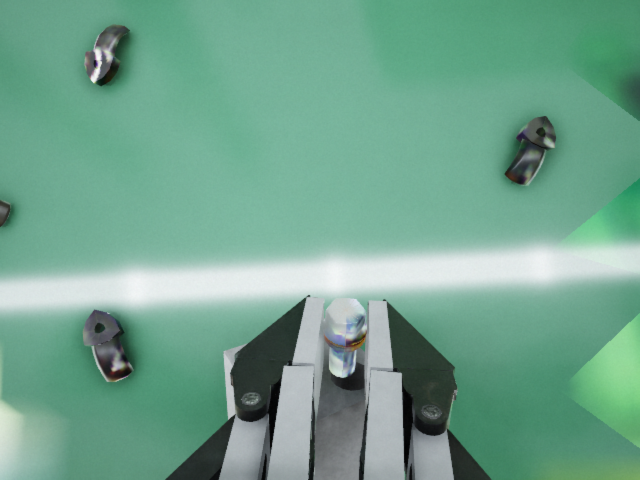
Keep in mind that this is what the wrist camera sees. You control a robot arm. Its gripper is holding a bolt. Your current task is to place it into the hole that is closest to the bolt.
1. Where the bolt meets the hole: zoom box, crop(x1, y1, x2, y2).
crop(260, 250, 420, 410)
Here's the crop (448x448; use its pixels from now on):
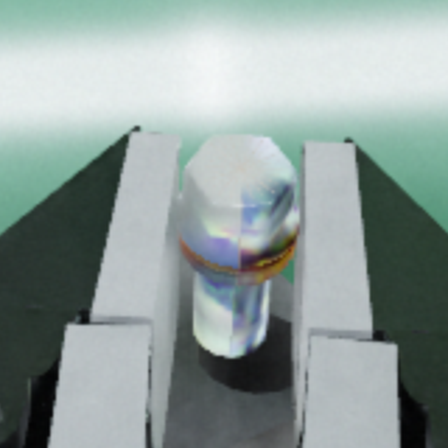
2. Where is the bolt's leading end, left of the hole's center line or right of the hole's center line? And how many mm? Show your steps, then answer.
Leading end at [229, 330], hole at [255, 350]
Gap along the axis ≈ 1.5 mm
Pushed straight in, it lands at [228, 339]
Its miss has a component of 27.0 px left
Scale that way ≈ 7.62 px/mm
Offset = 27.0 / 7.62 = 3.5 mm
Answer: Left, 3.5 mm
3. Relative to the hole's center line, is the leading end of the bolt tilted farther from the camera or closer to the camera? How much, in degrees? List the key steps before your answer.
If it were straight, the bolt would be seen about 49° from end-on
It's seen about 37° from end-on
Its back end leans 49 - 37 = 12° closer to the camera, so its leading end points farther from the camera
Answer: Farther, 12°
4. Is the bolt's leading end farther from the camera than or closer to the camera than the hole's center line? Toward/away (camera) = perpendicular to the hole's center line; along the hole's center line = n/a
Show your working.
Leading end at [229, 330], hole at [255, 350]
Gap along the axis ≈ 1.5 mm
Pushed straight in, it lands at [228, 339]
Its miss has a component of 9.1 px farther from the camera
Scale that way ≈ 5.19 px/mm
Offset = 9.1 / 5.19 = 1.8 mm
Answer: Farther
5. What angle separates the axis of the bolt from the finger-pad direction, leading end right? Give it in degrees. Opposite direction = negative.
-2
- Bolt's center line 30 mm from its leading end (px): [240, 173]
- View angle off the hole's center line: 49°
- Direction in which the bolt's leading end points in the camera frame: [-0.01, 0.78, 0.62]
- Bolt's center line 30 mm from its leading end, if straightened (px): [242, 137]
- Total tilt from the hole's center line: 13°
